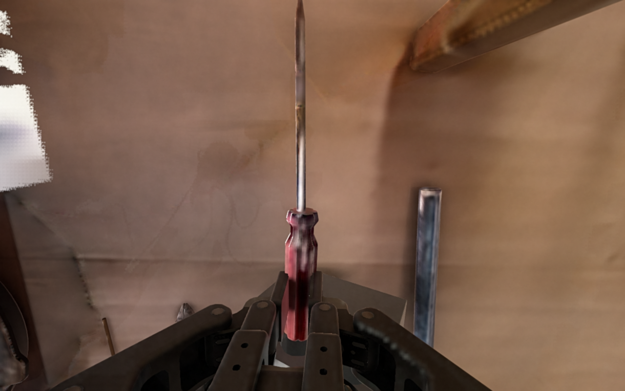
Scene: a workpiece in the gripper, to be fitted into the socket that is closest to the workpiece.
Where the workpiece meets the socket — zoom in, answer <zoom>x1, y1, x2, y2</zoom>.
<zoom>240, 230, 390, 380</zoom>
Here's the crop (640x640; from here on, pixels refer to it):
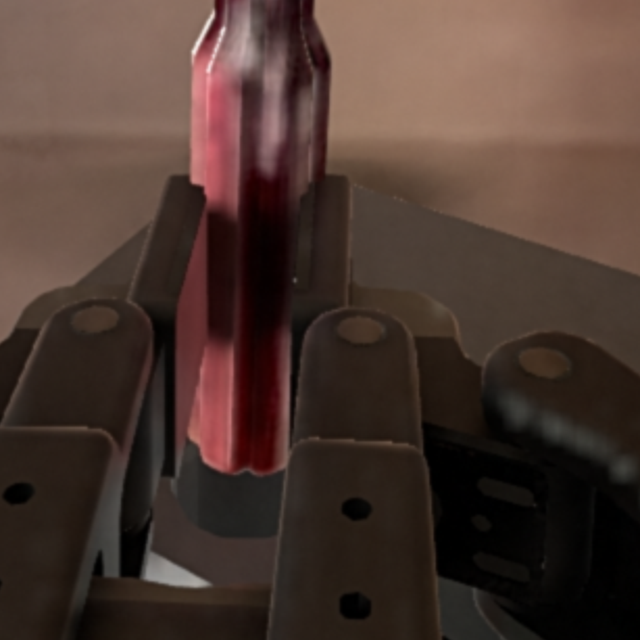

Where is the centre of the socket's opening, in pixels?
(246,476)

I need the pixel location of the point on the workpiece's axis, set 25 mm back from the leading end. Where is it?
(253,297)

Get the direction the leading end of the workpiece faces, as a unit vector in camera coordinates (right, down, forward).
[-0.03, 0.97, 0.23]

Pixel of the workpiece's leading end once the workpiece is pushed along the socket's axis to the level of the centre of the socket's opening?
(249,466)

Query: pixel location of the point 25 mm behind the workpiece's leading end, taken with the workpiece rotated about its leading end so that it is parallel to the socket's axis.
(250,300)

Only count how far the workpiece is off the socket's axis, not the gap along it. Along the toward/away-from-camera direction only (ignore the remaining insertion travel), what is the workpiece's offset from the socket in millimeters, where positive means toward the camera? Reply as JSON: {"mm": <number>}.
{"mm": -1.9}

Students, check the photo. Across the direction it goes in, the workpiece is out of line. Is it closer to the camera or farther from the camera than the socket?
Farther

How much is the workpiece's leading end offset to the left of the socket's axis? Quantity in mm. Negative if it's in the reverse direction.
-0.4

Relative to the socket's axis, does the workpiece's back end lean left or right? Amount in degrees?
1° right

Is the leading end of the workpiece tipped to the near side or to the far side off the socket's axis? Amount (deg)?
1° to the near side

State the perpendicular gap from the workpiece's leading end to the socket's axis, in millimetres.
1.9
